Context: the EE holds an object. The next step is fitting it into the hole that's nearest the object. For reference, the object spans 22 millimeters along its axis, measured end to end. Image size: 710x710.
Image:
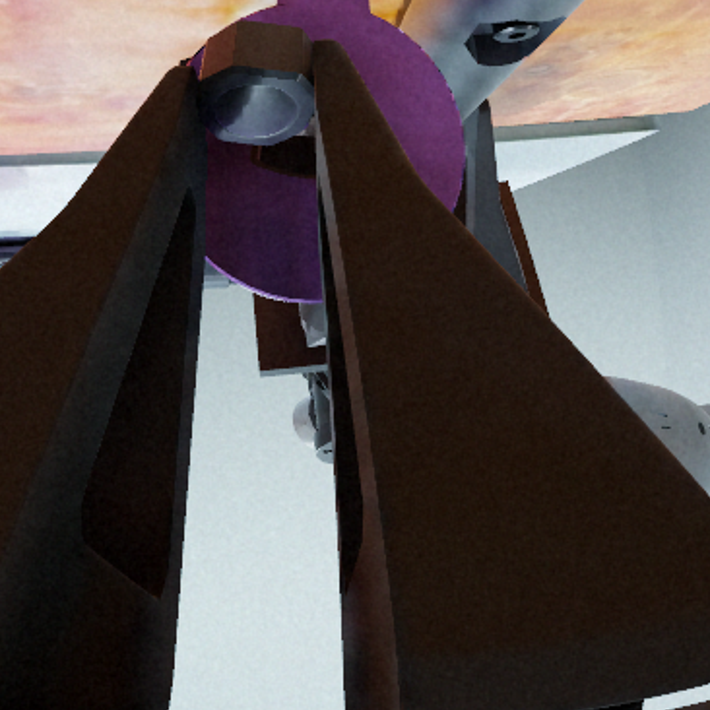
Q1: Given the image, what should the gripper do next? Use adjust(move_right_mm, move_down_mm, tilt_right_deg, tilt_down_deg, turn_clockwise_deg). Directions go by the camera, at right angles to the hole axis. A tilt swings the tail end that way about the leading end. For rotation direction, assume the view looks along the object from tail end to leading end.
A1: adjust(9.4, 2.6, -8, 10, 0)

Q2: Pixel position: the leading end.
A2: x=246, y=123

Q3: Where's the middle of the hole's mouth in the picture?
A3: x=314, y=146

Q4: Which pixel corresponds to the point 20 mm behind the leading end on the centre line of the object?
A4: x=266, y=56

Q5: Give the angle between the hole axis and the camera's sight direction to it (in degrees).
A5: 12°

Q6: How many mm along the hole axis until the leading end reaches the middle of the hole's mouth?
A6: Hard to tell when looking along the axis: probably 0 to 11 mm. A side view would settle it.

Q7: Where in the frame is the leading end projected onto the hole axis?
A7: x=315, y=140

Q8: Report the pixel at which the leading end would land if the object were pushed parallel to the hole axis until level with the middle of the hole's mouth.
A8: x=246, y=129

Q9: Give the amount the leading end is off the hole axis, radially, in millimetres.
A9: 9.8 mm
